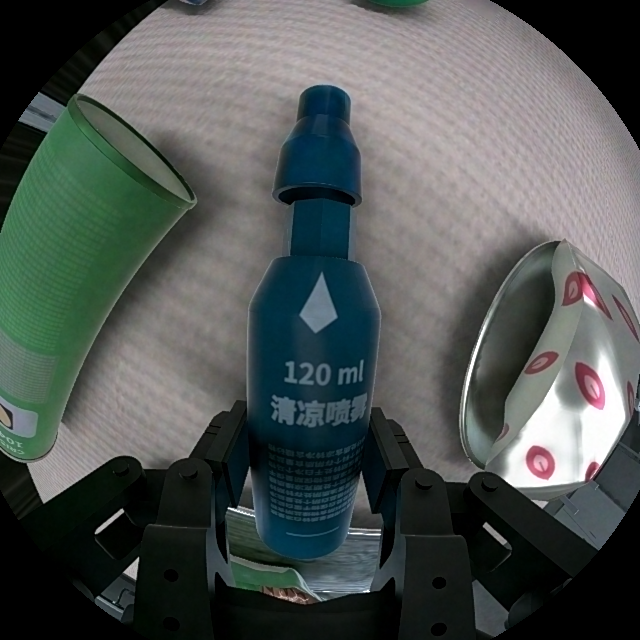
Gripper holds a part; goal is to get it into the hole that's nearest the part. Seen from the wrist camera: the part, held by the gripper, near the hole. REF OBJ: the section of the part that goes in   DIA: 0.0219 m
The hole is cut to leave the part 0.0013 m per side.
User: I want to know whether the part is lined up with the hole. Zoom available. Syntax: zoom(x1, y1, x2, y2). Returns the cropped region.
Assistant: zoom(170, 140, 550, 520)
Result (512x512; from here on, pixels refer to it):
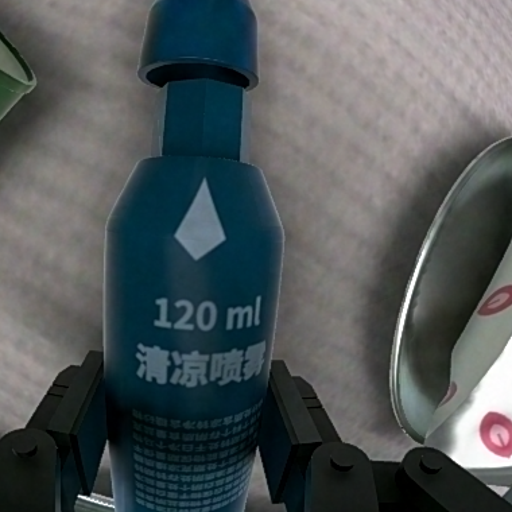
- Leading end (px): [204, 96]
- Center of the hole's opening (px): [197, 80]
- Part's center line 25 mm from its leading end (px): [197, 196]
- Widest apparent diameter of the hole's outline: 104 px
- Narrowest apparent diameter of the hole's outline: 30 px
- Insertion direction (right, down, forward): [0.07, -0.98, -0.18]
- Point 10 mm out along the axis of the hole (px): [194, 120]
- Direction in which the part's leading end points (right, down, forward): [0.07, -0.99, -0.08]
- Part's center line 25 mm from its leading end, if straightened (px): [197, 196]
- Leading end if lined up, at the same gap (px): [196, 93]
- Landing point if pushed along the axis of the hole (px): [205, 83]
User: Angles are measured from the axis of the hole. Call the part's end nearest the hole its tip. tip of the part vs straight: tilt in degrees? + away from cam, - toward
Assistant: +6°
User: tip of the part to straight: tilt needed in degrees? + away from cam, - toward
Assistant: -6°
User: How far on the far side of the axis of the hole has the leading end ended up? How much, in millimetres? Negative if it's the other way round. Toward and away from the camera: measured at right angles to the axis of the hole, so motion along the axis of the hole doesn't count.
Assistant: 2.5
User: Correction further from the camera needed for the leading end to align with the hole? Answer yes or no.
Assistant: No
